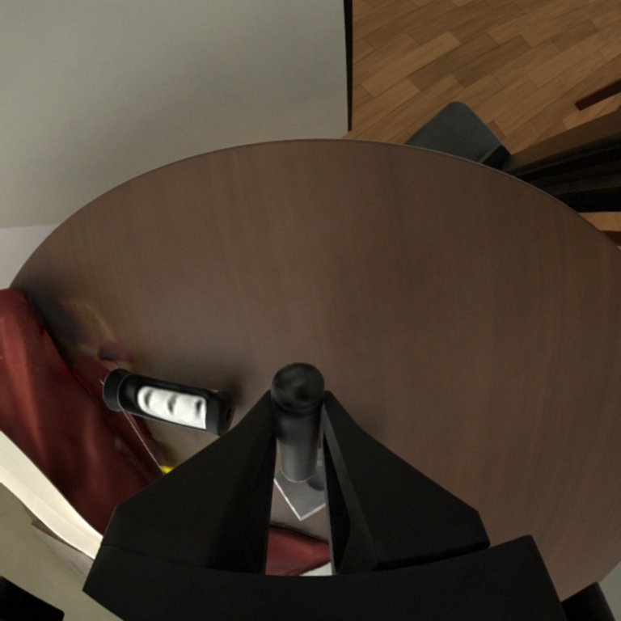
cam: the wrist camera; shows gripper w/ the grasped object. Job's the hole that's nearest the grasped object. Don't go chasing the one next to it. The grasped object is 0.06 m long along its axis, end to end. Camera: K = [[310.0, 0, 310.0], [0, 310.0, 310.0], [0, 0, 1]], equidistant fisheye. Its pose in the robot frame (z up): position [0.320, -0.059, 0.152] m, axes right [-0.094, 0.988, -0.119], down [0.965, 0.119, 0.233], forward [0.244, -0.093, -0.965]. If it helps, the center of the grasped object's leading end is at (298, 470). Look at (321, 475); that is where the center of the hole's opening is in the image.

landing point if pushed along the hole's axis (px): (299, 480)
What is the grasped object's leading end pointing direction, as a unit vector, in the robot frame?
[0.95, 0.04, -0.30]
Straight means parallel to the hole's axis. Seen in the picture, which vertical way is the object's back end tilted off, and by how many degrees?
Up, 15°
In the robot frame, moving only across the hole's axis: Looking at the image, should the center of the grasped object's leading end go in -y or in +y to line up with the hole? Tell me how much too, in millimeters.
+y, 11.3 mm
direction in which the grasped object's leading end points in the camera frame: [-0.02, 0.85, 0.52]
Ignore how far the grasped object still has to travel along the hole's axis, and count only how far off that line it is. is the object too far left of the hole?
yes
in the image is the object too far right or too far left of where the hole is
too far left
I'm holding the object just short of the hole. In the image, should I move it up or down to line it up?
up
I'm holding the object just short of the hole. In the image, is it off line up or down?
down
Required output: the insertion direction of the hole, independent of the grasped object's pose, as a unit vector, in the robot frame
[0.84, 0.00, -0.54]
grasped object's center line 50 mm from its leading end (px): (296, 397)
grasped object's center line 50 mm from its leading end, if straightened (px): (295, 431)
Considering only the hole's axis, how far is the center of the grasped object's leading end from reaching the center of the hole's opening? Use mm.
Unclear when looking along the axis: probably 11 to 29 mm. A look from the side would help.
